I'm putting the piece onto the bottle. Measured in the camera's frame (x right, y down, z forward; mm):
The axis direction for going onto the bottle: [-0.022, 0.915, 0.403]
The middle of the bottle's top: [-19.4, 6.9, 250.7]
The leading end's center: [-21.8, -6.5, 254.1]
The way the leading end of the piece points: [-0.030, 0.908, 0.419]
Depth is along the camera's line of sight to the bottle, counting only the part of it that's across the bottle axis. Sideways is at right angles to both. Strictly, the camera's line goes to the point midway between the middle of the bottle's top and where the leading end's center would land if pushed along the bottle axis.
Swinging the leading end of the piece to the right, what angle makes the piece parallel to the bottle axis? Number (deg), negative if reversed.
0
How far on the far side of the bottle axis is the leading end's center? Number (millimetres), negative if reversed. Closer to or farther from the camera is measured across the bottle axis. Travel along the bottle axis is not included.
+8.7
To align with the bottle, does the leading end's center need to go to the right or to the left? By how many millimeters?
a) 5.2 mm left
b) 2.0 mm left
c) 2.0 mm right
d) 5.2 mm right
c
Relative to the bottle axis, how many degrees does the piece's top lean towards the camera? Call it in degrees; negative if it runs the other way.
+1
